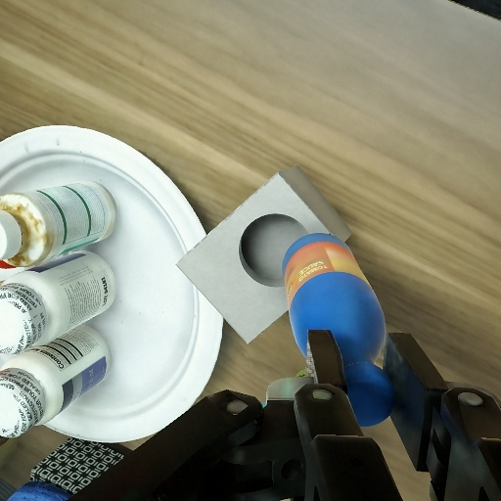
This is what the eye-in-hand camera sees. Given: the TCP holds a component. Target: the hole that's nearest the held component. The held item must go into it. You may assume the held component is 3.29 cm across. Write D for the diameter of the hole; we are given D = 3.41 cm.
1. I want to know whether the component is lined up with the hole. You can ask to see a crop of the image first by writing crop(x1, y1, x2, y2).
crop(190, 180, 470, 460)
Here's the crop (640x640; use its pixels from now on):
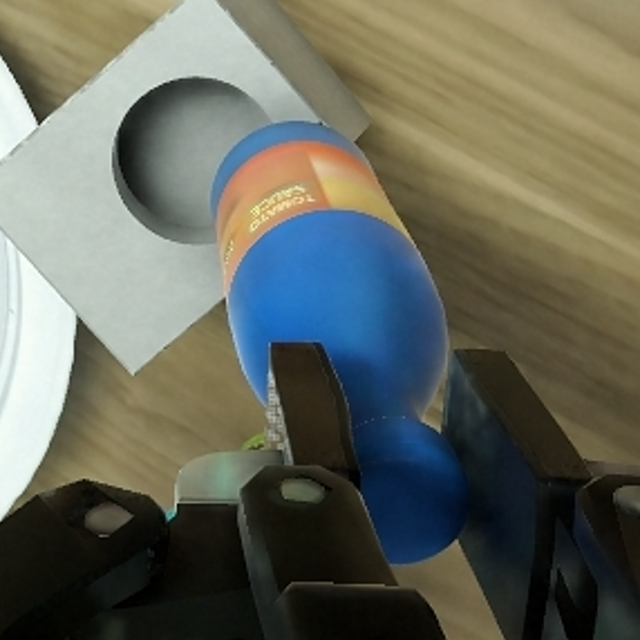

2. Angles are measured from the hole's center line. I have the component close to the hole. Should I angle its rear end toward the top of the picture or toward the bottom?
Top

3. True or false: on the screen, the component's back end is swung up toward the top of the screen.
False

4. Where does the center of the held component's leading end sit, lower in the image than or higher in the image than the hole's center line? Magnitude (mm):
6.5 mm lower

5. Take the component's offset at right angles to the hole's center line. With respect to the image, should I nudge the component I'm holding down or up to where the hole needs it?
up

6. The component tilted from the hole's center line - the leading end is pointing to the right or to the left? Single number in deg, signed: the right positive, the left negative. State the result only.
-2
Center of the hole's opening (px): (196, 161)
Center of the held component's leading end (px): (293, 198)
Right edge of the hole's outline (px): (282, 162)
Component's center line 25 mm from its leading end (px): (309, 245)
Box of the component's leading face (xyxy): [210, 118, 376, 275]
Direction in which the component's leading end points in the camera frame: [-0.01, -0.31, 0.95]

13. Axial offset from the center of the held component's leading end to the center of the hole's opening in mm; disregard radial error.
Hard to tell from nearly end-on: roughly 0 to 16 mm. A side view would settle it.
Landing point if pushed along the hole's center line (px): (291, 194)
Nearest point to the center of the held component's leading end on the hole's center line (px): (196, 165)
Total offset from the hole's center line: 20.1 mm
